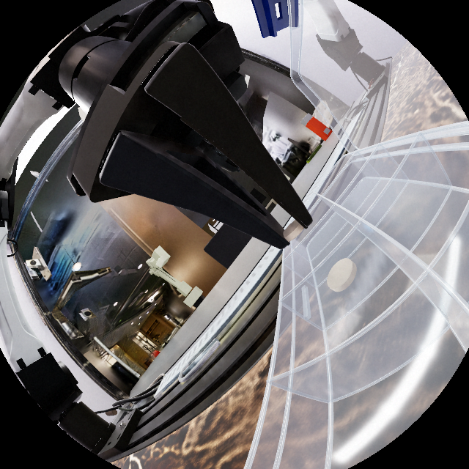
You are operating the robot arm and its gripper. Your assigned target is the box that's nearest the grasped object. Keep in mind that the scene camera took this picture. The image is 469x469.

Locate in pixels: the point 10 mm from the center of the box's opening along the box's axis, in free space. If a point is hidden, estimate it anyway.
(287, 211)

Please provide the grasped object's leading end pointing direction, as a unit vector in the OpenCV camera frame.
[0.73, 0.68, 0.03]

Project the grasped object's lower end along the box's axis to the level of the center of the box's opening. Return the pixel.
(299, 235)

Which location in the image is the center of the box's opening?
(305, 225)

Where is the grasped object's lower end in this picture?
(297, 233)

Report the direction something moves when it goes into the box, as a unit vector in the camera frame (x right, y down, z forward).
[0.79, 0.61, -0.03]

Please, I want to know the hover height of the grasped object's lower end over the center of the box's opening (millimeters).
1.2

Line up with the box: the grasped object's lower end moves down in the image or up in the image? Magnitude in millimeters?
4.8 mm up

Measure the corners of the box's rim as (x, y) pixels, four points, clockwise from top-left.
(321, 197), (333, 204), (283, 261), (284, 241)

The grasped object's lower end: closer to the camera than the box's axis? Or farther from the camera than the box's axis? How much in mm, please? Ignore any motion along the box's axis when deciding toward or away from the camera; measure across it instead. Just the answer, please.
2.8 mm closer

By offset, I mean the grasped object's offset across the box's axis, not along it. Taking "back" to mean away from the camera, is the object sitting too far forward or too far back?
too far forward

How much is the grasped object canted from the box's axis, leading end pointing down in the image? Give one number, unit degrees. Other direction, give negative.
6

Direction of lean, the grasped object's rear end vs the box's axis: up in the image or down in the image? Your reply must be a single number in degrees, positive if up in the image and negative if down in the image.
6
